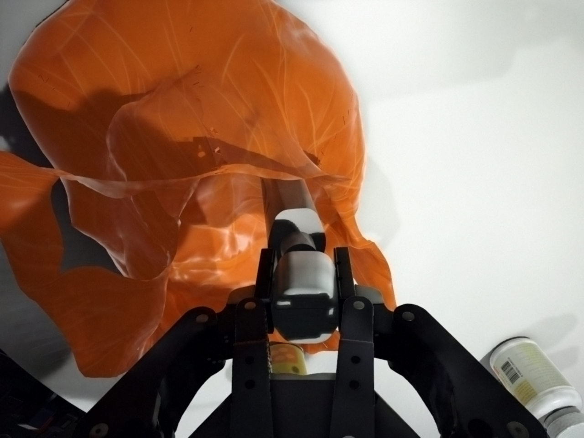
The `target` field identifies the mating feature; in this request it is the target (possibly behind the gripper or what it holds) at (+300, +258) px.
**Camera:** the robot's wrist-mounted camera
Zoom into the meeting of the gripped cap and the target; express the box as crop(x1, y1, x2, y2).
crop(230, 210, 370, 350)
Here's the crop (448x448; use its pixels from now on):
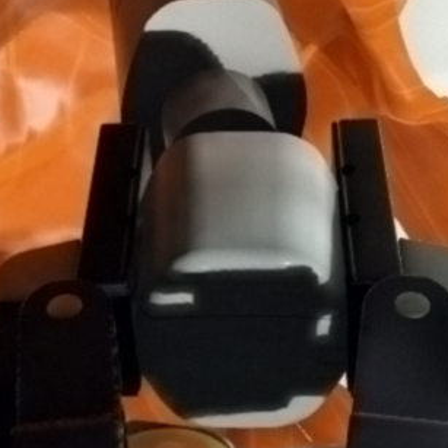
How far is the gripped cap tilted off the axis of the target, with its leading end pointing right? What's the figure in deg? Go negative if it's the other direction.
11
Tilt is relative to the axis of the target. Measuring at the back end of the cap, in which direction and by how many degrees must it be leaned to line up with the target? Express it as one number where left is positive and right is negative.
-11°
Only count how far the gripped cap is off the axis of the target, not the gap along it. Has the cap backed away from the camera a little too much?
Yes
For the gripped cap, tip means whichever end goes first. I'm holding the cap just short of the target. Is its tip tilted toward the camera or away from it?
Toward the camera.
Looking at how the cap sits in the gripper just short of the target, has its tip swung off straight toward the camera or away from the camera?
Its tip has swung 13° toward the camera.
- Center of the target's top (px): (225, 155)
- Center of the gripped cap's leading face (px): (242, 227)
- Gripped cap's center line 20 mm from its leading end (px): (242, 347)
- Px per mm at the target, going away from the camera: 5.0
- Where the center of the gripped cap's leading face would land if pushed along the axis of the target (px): (227, 168)
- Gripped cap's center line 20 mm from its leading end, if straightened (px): (266, 323)
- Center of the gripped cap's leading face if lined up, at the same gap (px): (239, 214)
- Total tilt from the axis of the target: 17 degrees
